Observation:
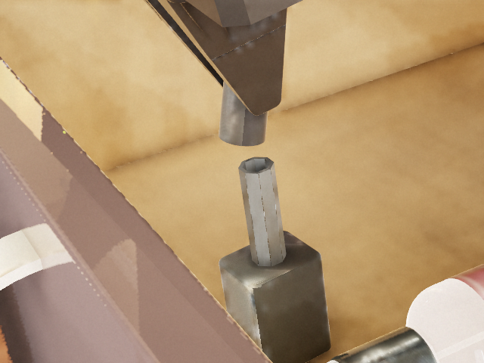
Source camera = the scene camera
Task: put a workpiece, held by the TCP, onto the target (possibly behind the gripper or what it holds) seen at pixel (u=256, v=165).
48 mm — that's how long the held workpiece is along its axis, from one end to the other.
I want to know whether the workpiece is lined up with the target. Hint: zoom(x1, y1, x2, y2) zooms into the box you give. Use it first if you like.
zoom(190, 80, 310, 200)
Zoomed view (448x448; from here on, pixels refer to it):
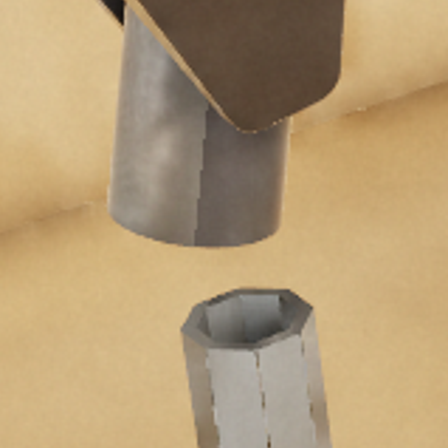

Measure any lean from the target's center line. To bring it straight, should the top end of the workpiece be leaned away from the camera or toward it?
Lean it 4 degrees toward the camera.

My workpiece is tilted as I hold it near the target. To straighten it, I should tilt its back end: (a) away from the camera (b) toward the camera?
b

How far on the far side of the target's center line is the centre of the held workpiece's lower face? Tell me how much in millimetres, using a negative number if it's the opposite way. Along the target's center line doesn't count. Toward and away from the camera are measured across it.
9.3

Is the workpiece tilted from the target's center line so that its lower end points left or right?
Left
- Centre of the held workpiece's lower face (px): (194, 213)
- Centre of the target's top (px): (246, 318)
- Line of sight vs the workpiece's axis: 68°
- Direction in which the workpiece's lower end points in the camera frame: [-0.09, 0.91, 0.41]

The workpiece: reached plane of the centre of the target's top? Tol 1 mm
No
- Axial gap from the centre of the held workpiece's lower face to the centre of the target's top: 7.2 mm
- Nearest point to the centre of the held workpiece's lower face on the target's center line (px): (237, 251)
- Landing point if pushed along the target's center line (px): (204, 278)
